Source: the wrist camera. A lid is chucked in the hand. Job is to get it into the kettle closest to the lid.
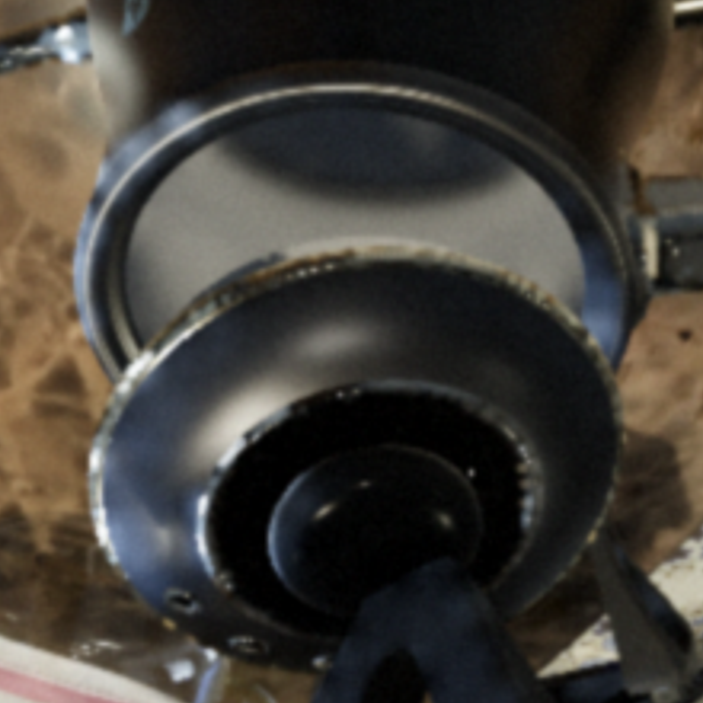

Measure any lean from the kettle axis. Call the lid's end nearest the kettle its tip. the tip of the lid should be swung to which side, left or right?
right
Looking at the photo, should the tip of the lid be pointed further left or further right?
It should be pointed further right.
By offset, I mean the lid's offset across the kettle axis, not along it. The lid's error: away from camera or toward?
Away from the camera.
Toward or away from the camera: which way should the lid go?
Toward the camera
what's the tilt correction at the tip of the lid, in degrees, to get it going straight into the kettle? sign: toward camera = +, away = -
+12°
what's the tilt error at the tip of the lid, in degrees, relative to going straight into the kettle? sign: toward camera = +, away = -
-12°
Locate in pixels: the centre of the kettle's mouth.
(352, 327)
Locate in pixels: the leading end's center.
(350, 434)
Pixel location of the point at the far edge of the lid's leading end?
(346, 592)
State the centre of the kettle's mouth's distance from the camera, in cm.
17.6 cm
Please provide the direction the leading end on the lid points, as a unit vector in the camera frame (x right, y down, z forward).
[-0.18, -0.38, 0.91]
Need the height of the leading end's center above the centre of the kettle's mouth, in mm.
14.4
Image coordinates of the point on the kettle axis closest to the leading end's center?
(346, 391)
